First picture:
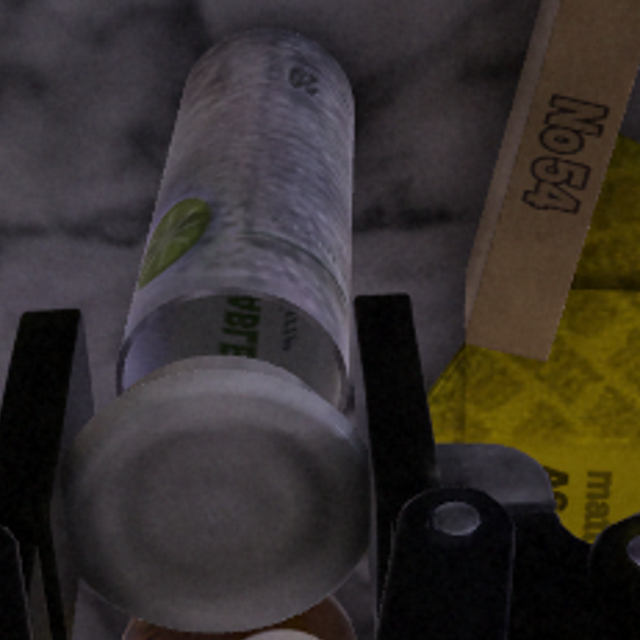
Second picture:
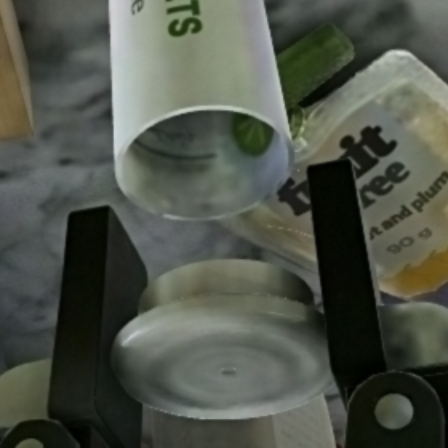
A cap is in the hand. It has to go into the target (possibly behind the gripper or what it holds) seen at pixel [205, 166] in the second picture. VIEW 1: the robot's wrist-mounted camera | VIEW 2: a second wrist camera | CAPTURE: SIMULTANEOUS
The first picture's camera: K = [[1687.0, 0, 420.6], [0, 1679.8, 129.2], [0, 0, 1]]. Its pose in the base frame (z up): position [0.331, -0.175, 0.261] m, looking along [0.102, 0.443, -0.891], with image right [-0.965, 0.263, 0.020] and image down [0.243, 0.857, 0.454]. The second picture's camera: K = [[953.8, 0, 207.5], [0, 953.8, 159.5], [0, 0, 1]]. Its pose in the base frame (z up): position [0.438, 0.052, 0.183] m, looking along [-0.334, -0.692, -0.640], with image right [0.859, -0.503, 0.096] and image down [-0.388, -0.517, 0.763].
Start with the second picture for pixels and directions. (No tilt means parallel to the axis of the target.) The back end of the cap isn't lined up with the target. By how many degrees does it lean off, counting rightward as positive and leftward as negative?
-4°

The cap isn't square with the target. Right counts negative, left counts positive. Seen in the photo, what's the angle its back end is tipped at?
4°

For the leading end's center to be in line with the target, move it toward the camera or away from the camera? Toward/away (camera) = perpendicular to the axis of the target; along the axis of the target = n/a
toward

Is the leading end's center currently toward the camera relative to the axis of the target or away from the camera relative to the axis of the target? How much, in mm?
away, 7 mm
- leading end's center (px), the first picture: [219, 453]
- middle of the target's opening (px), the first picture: [232, 385]
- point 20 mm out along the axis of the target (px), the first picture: [218, 485]
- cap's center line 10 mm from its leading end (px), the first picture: [217, 511]
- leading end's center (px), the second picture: [226, 307]
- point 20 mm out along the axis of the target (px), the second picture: [217, 267]
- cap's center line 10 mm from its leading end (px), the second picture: [228, 366]
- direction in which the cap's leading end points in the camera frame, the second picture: [-0.02, -0.77, 0.63]
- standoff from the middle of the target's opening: 23 mm
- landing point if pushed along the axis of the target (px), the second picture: [211, 191]
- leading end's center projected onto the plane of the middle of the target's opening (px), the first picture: [234, 340]
